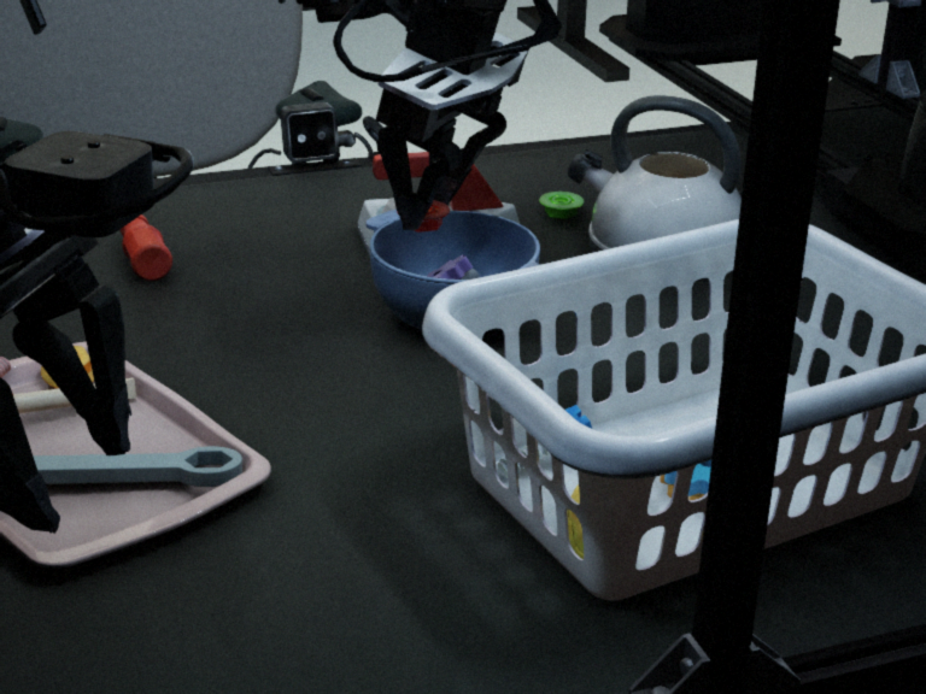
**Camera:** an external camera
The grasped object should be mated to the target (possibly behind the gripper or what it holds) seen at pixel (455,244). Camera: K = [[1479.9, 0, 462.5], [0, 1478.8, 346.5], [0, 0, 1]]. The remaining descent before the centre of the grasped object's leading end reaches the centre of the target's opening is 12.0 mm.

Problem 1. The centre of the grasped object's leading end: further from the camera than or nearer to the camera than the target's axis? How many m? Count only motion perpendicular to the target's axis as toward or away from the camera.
Further, 0.0054 m
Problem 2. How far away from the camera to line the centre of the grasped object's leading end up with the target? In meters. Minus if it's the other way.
-0.0054
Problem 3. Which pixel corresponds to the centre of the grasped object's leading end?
(423, 225)
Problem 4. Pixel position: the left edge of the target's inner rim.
(374, 243)
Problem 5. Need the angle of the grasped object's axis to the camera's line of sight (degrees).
67°
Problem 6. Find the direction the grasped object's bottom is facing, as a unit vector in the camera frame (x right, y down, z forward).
[0.00, 0.89, 0.46]
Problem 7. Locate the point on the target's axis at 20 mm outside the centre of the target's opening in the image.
(455, 218)
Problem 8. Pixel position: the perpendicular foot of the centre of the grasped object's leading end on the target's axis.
(455, 228)
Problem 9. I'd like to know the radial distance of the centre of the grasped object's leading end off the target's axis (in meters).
0.0230 m
